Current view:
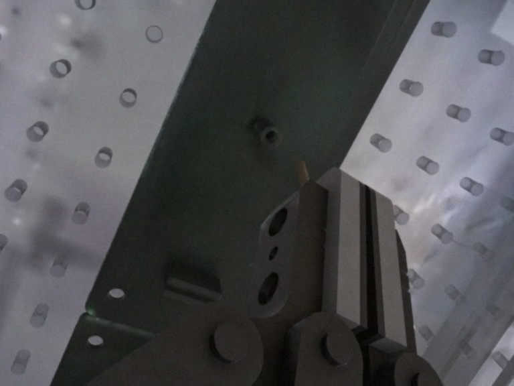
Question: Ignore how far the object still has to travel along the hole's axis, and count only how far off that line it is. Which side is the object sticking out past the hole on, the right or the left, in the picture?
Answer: right

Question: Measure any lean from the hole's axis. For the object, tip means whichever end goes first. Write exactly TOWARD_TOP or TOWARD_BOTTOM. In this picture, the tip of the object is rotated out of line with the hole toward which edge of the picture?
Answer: TOWARD_TOP

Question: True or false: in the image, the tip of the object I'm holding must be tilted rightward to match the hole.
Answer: False

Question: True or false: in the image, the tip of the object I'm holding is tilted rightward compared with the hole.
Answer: True
